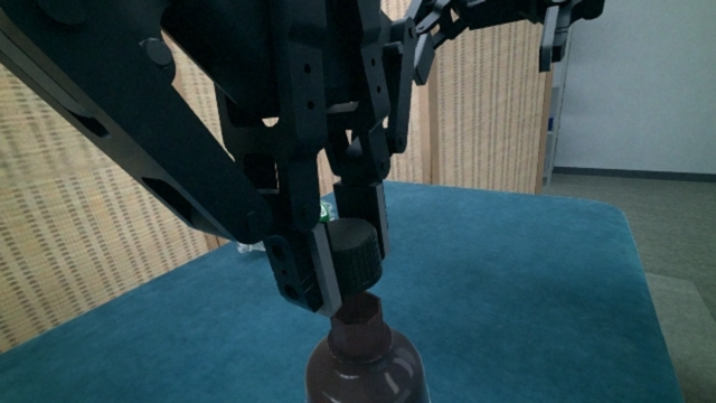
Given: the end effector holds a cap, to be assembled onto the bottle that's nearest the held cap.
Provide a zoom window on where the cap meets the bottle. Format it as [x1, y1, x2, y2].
[270, 210, 430, 370]
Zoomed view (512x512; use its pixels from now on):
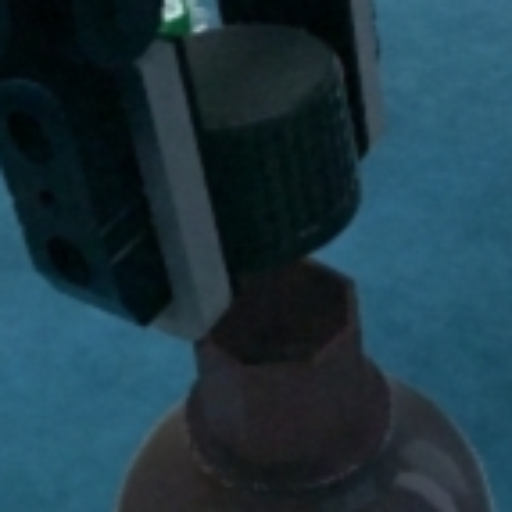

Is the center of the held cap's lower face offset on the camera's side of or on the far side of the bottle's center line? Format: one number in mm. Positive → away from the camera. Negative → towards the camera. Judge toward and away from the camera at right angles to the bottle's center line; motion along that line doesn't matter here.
-1

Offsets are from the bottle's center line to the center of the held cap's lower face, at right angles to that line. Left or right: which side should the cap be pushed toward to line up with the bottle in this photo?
right

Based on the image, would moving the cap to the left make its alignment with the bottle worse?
Yes

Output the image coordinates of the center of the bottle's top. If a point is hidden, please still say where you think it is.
(275, 308)

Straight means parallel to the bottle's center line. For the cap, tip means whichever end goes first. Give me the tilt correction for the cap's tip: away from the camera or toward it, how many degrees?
Toward the camera, 2°

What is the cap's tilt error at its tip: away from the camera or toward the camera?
The tip is off by 2° away from the camera.

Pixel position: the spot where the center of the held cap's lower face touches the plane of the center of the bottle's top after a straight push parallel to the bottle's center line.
(263, 317)

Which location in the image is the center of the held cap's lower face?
(249, 198)

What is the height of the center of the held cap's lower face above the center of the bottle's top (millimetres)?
20 mm

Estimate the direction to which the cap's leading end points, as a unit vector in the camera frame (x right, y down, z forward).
[0.16, 0.91, 0.38]

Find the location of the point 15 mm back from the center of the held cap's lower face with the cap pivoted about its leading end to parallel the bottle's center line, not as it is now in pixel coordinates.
(236, 100)
